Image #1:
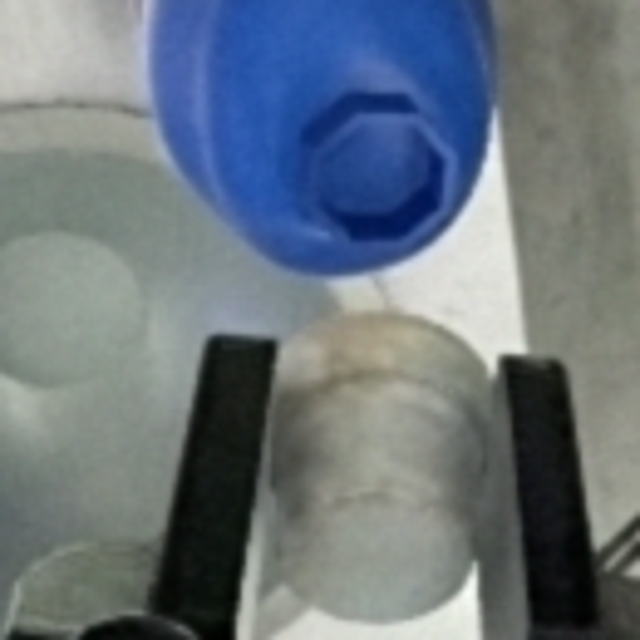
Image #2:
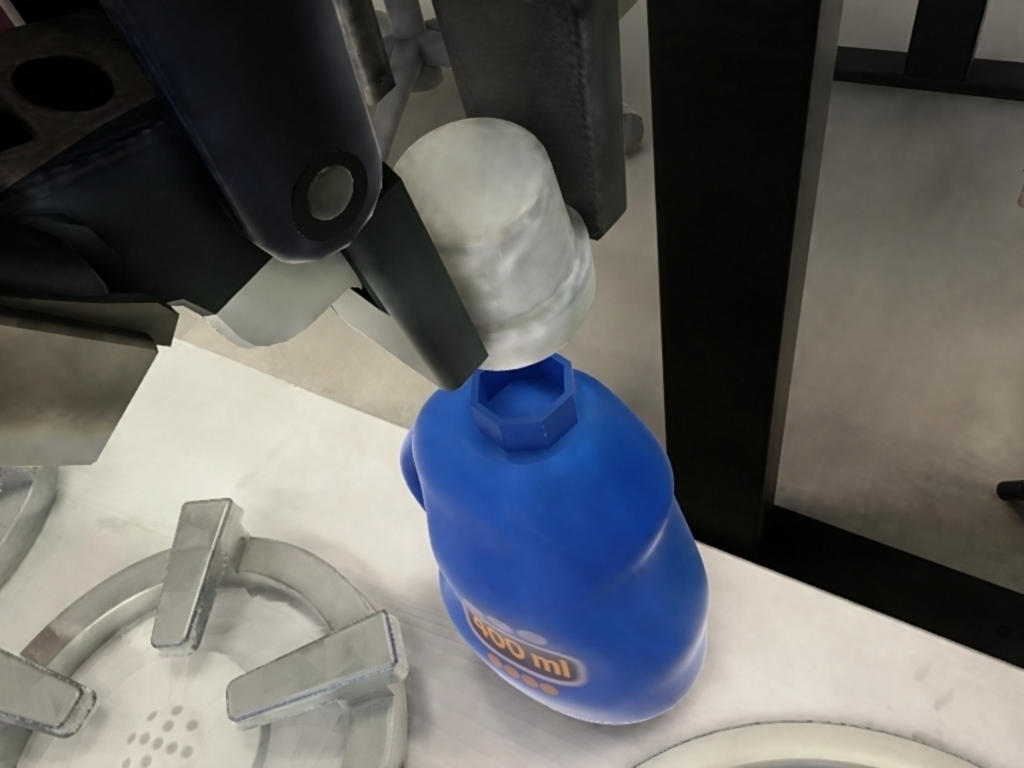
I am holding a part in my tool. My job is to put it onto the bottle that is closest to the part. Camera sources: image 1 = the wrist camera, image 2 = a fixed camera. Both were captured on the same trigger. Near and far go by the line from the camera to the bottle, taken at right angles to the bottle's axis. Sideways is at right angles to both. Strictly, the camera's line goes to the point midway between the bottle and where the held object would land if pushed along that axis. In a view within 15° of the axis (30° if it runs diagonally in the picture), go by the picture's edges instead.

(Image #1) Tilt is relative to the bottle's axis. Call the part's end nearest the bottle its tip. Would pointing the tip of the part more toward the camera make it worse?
Yes
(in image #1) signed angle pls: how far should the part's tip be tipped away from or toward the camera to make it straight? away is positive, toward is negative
+3°
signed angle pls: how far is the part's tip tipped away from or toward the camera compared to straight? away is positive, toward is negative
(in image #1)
-3°
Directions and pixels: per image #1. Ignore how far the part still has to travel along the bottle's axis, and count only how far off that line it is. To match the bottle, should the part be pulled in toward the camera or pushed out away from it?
Pulled in
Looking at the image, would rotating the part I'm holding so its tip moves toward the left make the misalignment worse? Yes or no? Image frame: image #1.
No
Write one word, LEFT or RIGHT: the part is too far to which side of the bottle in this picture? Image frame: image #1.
LEFT
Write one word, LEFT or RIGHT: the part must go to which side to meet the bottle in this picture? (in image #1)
RIGHT
